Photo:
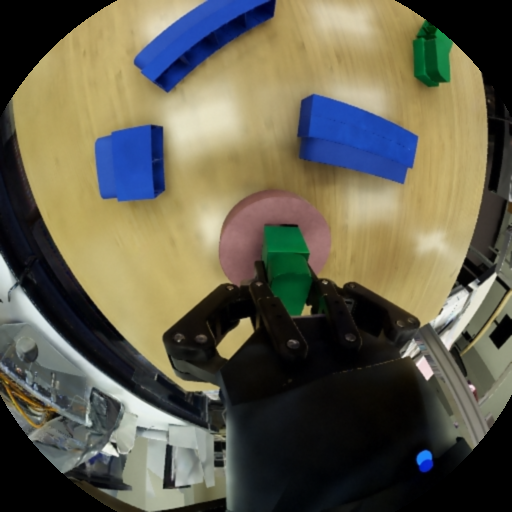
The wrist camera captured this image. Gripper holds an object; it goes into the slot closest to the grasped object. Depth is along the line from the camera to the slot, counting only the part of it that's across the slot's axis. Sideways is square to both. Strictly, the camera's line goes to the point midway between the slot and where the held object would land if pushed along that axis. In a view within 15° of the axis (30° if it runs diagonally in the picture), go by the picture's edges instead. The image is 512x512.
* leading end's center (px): (278, 255)
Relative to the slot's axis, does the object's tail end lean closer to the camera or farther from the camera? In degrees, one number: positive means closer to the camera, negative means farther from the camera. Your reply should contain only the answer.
-2.9
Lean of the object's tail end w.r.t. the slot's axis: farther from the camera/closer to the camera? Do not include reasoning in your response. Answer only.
farther
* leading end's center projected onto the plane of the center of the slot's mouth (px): (277, 252)
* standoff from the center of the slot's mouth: 0.58 cm
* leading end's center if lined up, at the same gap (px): (278, 257)
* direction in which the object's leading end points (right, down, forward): [-0.03, -0.60, 0.80]
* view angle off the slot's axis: 33.9°
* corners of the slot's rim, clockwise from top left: (264, 223), (298, 224), (288, 279), (259, 279)
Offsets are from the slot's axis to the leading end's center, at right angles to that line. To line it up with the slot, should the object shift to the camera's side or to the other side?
the other side
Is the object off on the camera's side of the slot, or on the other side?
the camera's side
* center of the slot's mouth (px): (277, 254)
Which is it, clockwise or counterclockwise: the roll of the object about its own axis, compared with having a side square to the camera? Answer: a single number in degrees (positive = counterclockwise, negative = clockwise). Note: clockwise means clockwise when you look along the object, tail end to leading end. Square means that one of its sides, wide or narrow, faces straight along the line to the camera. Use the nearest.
-15.4
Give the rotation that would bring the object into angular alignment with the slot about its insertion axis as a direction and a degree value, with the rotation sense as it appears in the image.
clockwise 1.7 deg
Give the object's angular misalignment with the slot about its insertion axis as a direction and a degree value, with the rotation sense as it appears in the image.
anticlockwise 1.7 deg
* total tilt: 6.4°
